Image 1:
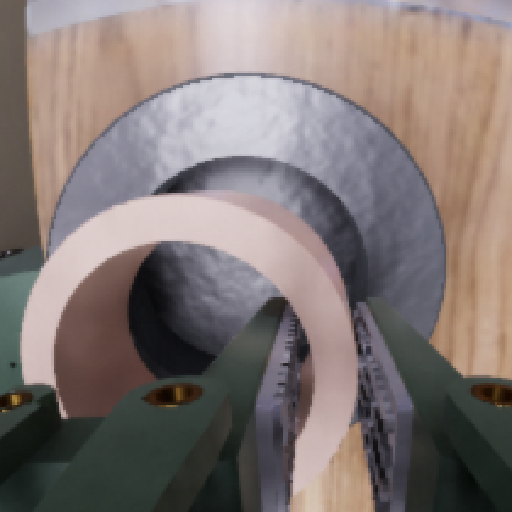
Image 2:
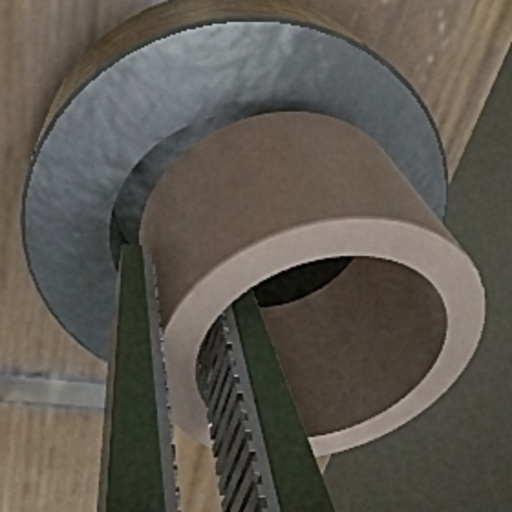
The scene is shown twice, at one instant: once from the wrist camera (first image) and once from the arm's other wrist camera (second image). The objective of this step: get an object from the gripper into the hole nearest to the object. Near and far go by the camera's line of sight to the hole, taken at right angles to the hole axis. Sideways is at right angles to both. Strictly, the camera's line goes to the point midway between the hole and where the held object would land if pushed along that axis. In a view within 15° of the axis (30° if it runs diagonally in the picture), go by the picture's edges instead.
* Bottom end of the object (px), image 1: (218, 318)
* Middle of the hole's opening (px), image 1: (240, 283)
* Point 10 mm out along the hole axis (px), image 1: (238, 292)
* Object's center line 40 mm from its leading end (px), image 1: (186, 364)
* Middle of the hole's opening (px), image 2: (240, 236)
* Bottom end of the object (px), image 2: (272, 232)
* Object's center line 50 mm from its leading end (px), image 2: (322, 357)
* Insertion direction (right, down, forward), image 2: [-0.10, -0.50, 0.86]
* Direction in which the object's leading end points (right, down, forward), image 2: [-0.15, -0.57, 0.81]
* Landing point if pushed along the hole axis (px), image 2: (266, 216)
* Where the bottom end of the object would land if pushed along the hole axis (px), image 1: (222, 308)

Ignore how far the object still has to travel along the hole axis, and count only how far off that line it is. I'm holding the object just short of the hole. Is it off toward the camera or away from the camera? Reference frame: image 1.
It's off away from the camera.

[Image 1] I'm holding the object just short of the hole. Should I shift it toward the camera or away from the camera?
I should shift it toward the camera.

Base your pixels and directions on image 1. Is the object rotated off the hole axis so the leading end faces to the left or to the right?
Right

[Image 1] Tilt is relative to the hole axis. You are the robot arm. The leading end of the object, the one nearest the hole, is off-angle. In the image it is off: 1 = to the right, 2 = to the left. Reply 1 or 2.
1

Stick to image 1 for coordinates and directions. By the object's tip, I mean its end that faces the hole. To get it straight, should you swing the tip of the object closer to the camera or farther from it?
closer
